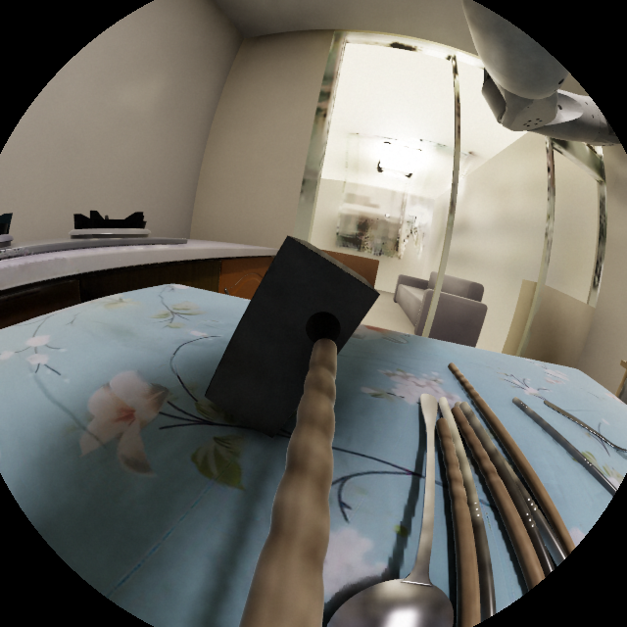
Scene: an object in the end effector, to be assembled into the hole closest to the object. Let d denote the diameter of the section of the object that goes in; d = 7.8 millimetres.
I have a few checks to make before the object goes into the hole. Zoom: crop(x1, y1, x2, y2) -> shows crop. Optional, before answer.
crop(270, 280, 390, 400)
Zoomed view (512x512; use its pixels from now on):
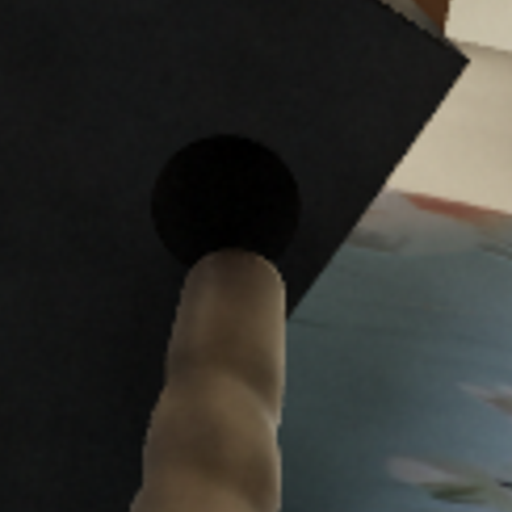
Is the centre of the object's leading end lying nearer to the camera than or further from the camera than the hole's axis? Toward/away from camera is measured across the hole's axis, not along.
further
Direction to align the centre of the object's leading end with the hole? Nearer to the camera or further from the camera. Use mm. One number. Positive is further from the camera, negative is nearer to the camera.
-3
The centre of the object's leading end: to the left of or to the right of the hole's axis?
right
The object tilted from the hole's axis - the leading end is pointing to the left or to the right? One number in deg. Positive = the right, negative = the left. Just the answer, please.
0
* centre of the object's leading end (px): (234, 291)
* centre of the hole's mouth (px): (225, 207)
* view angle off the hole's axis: 19 degrees
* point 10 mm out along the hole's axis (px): (217, 248)
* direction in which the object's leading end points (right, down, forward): [0.10, -0.26, 0.96]
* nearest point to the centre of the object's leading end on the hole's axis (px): (215, 256)
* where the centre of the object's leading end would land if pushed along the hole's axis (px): (242, 239)
